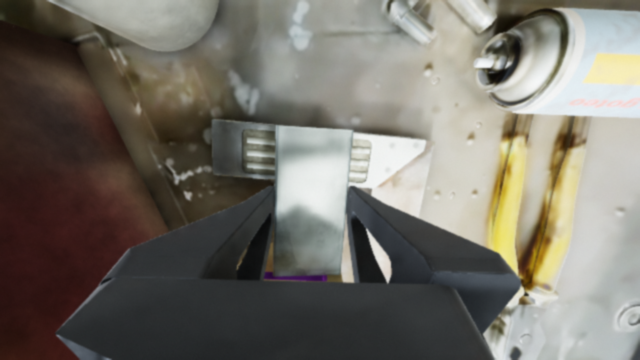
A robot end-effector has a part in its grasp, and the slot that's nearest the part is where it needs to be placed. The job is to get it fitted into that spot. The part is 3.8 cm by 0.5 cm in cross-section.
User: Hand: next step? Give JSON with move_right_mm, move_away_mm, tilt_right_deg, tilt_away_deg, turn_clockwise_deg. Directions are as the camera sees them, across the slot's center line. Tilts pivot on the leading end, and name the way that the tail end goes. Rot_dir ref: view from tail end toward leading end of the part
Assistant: {"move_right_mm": -10.5, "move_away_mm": -2.8, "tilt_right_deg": 0, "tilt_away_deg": 1, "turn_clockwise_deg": 6}
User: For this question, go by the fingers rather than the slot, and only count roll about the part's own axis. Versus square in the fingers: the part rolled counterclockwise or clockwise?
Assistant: counterclockwise
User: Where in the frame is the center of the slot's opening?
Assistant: (287, 276)
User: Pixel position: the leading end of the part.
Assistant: (307, 273)
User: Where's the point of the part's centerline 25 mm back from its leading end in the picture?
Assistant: (309, 231)
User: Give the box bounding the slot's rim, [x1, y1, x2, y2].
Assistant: [250, 271, 323, 281]
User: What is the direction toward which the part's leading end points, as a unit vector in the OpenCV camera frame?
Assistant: [-0.06, 0.97, 0.22]
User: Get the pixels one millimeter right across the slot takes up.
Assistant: 1.8
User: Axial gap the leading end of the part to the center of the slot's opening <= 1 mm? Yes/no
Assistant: yes
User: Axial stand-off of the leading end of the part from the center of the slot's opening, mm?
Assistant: 0.3 mm
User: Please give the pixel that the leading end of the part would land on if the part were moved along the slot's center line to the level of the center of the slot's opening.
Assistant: (307, 273)
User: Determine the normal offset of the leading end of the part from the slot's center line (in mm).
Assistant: 10.9
